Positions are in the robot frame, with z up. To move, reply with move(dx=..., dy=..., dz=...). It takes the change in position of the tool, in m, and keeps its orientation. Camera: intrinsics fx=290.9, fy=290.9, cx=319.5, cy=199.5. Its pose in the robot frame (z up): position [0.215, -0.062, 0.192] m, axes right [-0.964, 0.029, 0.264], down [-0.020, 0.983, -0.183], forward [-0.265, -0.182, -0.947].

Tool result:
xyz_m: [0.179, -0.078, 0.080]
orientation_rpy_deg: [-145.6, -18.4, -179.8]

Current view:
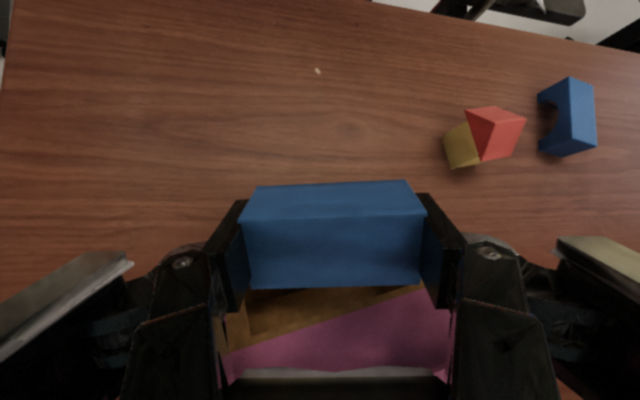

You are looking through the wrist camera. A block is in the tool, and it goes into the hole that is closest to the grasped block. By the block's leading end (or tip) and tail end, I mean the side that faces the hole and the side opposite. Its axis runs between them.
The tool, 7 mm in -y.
move(dx=0.000, dy=-0.007, dz=0.000)
